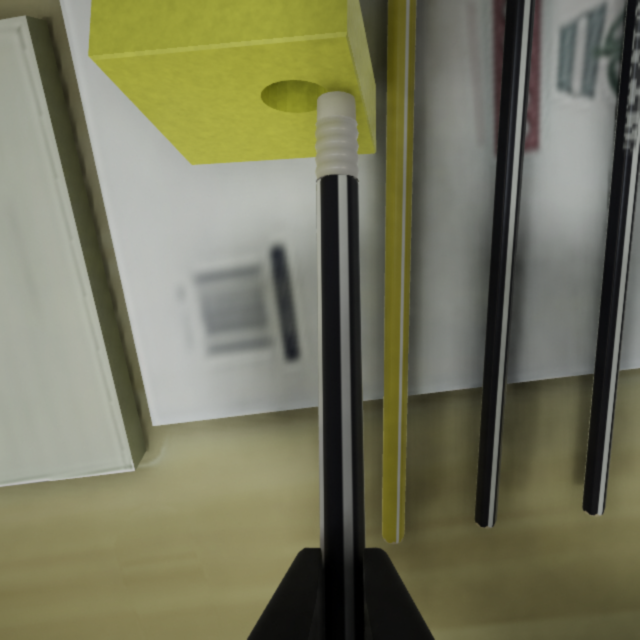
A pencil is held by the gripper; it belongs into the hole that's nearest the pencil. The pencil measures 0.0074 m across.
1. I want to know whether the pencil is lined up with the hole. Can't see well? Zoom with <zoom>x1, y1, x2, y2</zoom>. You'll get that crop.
<zoom>230, 40, 460, 270</zoom>
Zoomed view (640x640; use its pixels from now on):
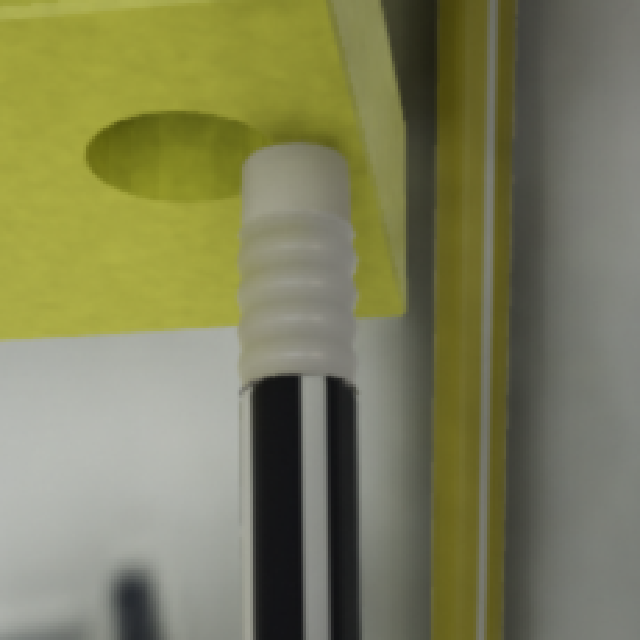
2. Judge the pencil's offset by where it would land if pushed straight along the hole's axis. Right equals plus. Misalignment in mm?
7 mm
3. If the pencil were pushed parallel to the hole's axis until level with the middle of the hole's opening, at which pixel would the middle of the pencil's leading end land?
[295, 154]
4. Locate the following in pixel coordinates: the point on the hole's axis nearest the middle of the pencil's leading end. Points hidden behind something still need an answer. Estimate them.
[181, 163]
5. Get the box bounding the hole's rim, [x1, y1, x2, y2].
[86, 111, 278, 202]
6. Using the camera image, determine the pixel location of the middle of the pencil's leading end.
[295, 158]
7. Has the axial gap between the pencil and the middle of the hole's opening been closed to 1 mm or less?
yes
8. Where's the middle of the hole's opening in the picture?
[182, 159]
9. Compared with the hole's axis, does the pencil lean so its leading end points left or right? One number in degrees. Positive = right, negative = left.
-1
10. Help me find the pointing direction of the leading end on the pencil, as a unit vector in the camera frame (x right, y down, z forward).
[-0.01, -0.99, 0.15]
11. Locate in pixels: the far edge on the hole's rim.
[184, 202]
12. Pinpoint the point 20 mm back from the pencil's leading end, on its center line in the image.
[299, 470]
